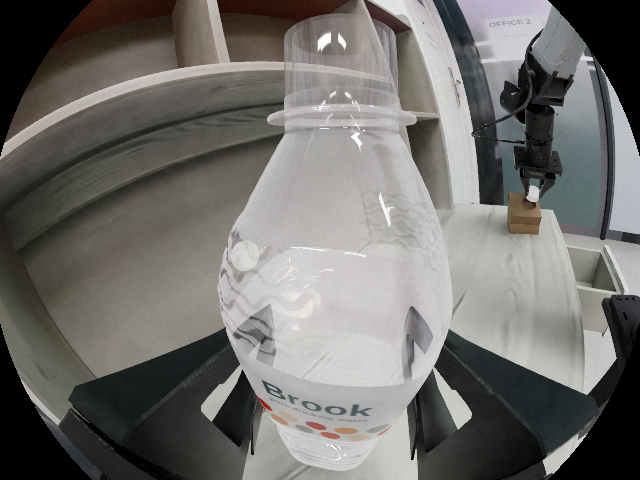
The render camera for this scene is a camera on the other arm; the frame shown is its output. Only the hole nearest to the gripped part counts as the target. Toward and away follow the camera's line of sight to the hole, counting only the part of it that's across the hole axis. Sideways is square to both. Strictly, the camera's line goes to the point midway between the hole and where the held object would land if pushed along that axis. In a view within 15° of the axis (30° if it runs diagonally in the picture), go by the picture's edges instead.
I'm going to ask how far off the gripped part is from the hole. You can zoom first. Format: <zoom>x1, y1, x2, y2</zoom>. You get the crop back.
<zoom>500, 160, 600, 260</zoom>
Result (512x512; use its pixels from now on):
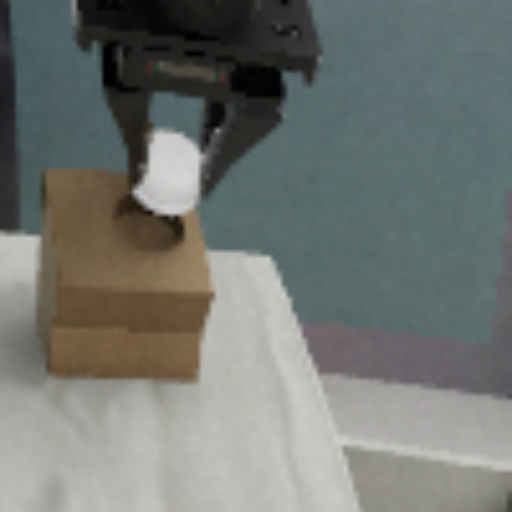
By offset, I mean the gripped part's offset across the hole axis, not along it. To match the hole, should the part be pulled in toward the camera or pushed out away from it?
Pulled in
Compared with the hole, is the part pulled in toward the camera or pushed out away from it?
Pushed out
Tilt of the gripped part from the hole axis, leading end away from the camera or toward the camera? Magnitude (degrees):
away, 0.2°
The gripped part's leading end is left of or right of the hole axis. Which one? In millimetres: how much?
Can't tell exactly from this view: somewhere between 3.0 mm left and 8.0 mm right. I'd look again from closer, or from another side.
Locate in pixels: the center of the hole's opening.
[148, 222]
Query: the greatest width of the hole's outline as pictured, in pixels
75 px
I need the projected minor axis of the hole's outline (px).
56 px
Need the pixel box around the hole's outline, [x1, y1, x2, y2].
[112, 192, 183, 253]
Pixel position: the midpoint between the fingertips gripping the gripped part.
[166, 177]
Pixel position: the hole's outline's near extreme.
[142, 251]
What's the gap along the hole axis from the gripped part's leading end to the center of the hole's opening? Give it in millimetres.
Can't tell exactly from this far: roughly 5 to 64 mm. A closer look would help.
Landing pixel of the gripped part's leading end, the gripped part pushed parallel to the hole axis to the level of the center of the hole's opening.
[160, 208]
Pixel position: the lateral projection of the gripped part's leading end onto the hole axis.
[151, 202]
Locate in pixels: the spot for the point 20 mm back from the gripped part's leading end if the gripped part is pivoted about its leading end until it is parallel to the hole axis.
[170, 154]
